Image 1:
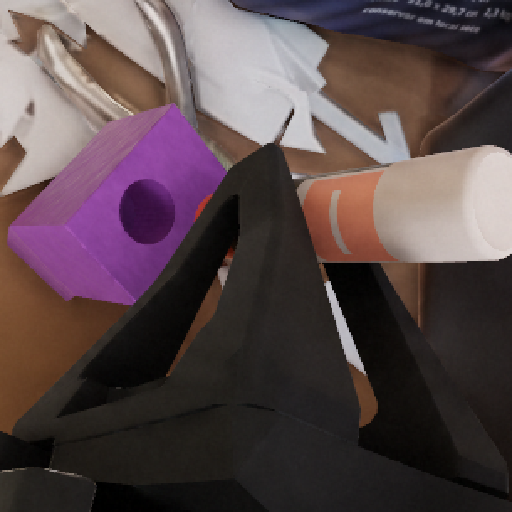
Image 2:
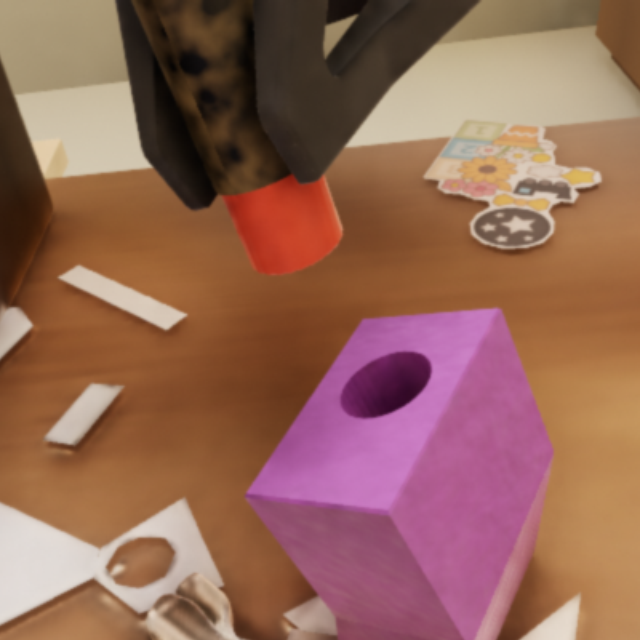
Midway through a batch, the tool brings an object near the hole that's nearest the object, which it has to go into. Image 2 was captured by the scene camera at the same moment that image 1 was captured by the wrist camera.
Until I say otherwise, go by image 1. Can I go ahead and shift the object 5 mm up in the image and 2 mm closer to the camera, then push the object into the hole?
No. Tilt the object's back end 6.5 deg farther from the camera, pivoting on its leading end. Then make that move, and guide it straight in.
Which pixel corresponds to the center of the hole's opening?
(147, 211)
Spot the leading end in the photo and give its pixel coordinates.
(221, 224)
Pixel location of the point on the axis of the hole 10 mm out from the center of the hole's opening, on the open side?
(167, 210)
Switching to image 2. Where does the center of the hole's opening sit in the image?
(384, 383)
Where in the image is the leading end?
(298, 251)
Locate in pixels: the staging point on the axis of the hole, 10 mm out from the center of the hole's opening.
(364, 343)
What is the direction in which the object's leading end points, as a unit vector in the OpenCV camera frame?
[0.35, 0.73, 0.59]
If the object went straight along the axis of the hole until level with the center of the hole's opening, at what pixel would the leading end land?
(367, 379)
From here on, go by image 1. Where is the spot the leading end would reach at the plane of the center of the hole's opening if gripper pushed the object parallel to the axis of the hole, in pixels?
(155, 227)
